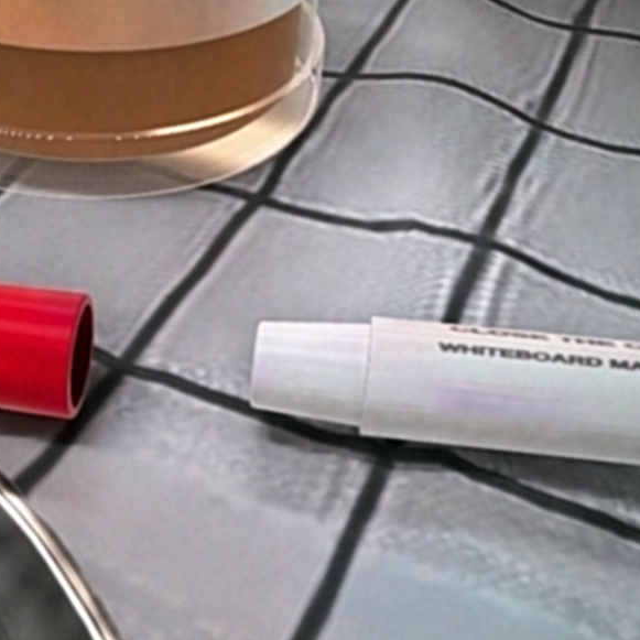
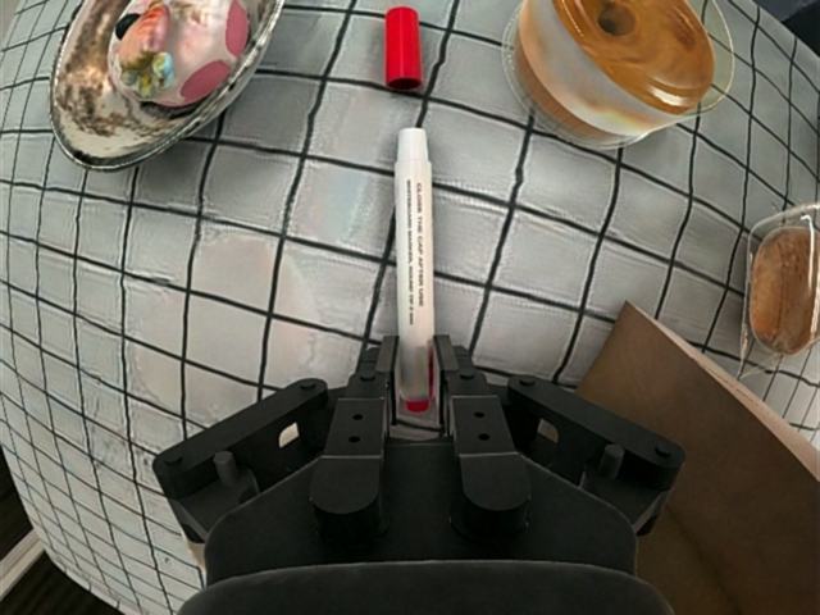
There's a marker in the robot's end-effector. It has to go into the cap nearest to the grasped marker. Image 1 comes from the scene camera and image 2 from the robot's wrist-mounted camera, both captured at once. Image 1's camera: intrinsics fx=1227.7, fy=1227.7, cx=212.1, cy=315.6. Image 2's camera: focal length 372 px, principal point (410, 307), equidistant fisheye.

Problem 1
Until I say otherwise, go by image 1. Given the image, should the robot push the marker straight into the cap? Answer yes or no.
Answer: No. Swing the marker's rear end 2° farther from the camera, pivoting on its leading end. Shift the marker 1.8 mm down in the image and 2.1 mm closer to the camera. Then push it straight in.
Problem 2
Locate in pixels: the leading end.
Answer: (255, 364)
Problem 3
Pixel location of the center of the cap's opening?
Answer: (81, 355)
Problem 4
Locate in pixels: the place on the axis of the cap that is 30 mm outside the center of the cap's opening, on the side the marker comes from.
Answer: (317, 386)
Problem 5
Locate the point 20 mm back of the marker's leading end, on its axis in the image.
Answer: (413, 380)
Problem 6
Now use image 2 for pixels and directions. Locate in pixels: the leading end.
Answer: (412, 131)
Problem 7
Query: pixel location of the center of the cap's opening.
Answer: (404, 84)
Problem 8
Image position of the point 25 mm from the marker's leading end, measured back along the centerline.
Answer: (413, 189)
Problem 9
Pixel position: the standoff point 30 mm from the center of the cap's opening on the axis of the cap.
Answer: (406, 150)
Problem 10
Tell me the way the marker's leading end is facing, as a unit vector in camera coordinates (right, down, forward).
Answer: [-0.02, -0.99, -0.17]
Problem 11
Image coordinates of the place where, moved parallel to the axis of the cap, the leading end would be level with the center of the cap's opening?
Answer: (410, 84)
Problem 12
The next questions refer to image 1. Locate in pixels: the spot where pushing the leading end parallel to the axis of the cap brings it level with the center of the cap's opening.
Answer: (86, 342)
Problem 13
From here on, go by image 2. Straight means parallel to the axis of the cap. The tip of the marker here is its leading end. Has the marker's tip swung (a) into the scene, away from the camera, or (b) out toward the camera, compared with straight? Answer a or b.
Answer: a
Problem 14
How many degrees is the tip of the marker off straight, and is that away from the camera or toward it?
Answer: 3°, away from the camera
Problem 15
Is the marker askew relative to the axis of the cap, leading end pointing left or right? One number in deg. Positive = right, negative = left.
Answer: 1
